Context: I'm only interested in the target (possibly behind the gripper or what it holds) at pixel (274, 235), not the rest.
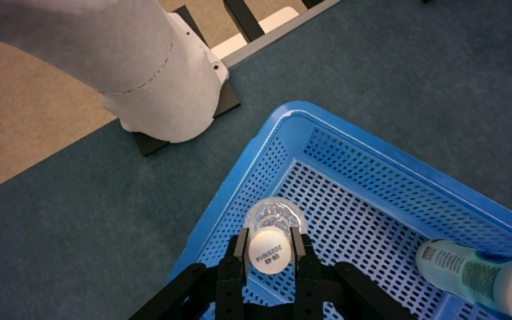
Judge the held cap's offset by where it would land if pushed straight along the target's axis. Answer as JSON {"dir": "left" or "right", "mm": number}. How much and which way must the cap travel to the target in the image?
{"dir": "right", "mm": 2.9}

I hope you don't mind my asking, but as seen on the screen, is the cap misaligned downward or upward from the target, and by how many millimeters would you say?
Downward, 7.4 mm

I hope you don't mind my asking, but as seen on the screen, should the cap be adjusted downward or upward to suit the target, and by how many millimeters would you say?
Upward, 7.4 mm

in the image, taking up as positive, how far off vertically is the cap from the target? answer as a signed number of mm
-7.4 mm
